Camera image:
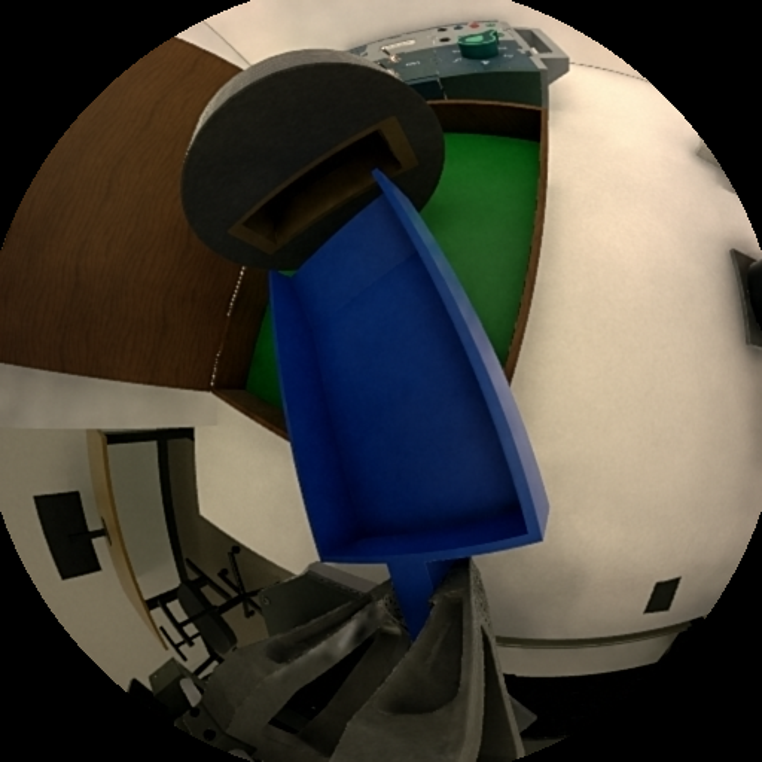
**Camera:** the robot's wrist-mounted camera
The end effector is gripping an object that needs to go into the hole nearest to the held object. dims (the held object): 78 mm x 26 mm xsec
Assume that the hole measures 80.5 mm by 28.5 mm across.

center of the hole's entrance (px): [319, 190]
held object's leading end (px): [333, 234]
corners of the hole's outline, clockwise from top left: [241, 224], [380, 128], [402, 167], [277, 245]
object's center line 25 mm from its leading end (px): [343, 267]
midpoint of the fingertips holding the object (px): [445, 573]
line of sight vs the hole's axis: 39°
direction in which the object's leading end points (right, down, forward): [-0.27, -0.90, 0.33]
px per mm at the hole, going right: 2.1
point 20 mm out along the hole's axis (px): [328, 215]
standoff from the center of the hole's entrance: 17.4 mm
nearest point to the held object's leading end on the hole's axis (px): [327, 212]
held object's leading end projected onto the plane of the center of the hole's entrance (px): [326, 212]
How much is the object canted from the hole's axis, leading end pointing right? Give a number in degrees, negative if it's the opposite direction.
+1
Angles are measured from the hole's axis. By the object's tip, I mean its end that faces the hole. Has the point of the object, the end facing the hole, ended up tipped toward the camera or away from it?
Away from it
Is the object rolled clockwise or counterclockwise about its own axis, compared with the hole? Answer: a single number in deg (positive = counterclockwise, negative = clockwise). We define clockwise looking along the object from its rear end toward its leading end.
+11
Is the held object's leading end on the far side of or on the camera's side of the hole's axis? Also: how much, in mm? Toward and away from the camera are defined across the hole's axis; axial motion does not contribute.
16.9 mm to the far side
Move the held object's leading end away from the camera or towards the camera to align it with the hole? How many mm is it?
16.9 mm towards
